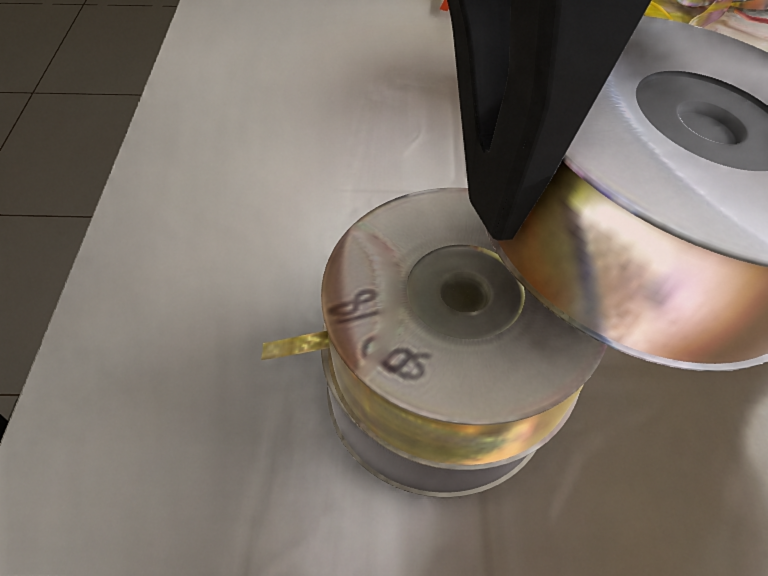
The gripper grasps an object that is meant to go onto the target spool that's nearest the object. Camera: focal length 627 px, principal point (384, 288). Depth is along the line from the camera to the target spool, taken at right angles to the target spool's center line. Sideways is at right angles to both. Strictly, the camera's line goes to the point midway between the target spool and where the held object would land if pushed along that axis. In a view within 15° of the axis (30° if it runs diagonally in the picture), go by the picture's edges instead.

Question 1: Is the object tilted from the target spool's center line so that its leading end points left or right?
left
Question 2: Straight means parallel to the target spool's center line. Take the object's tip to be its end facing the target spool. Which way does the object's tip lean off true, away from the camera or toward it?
Toward
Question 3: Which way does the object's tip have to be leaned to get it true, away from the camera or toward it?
Away
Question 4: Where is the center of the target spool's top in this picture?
(465, 289)
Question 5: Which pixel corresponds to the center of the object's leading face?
(642, 226)
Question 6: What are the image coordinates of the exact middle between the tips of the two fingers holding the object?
(655, 215)
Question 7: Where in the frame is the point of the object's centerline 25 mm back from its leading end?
(710, 124)
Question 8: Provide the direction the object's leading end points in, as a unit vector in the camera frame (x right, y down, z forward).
[-0.16, 0.63, 0.76]
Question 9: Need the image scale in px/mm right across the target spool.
4.2
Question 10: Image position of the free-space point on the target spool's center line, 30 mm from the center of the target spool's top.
(482, 200)
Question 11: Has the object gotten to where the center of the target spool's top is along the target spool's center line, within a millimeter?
no
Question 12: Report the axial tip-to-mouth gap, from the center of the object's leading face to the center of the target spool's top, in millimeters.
26 mm
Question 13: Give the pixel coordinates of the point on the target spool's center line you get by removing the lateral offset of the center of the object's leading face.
(479, 215)
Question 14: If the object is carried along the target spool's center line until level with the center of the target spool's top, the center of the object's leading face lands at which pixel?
(605, 299)
